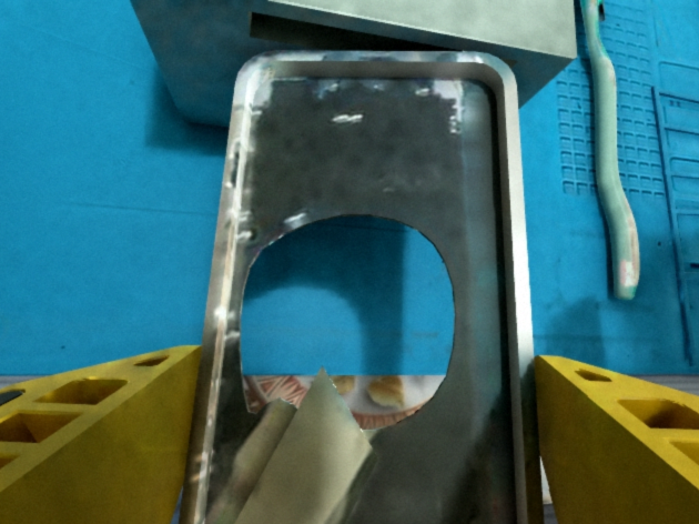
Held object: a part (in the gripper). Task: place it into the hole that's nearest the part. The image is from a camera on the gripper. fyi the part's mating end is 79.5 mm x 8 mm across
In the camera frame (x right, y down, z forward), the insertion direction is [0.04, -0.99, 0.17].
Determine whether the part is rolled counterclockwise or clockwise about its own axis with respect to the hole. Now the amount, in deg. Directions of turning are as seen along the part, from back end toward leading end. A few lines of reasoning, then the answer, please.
Across its leading end, its midline runs from (262, 60) to (490, 62)
Matched to the hole, that would run from (258, 39) to (479, 80)
So it's rolled about 14° counterclockwise
Final answer: counterclockwise, 14°
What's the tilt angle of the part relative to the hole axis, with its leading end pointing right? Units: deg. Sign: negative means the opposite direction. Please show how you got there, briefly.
Leading end at (374, 61)
50 mm back along its center line: (369, 219)
If it were straight, that would be at (369, 222)
The difference has a component of 0.6 px left
At about 3.66 px/mm, that's 0.6 / 3.66 = 0.2 mm
Its back end leans asin(0.2 / 50) = 0° that way
Final answer: 0
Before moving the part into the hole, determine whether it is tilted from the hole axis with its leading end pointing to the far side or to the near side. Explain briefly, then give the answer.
If it were straight, the part would be seen about 53° from end-on
It's seen about 49° from end-on
Its back end leans 53 - 49 = 4° to the near side, so its leading end points to the far side
Final answer: far side
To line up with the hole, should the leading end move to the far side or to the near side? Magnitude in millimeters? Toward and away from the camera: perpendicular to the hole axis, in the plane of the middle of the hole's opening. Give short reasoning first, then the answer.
Leading end at (374, 61), hole at (387, 49)
Gap along the axis ≈ 4.2 mm
Pushed straight in, it lands at (375, 48)
Its miss has a component of 0.5 px to the near side
Scale that way ≈ 2.38 px/mm
Offset = 0.5 / 2.38 = 0.2 mm
Final answer: far side, 0.2 mm
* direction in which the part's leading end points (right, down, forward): [0.04, -0.97, 0.23]
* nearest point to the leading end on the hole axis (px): (387, 61)
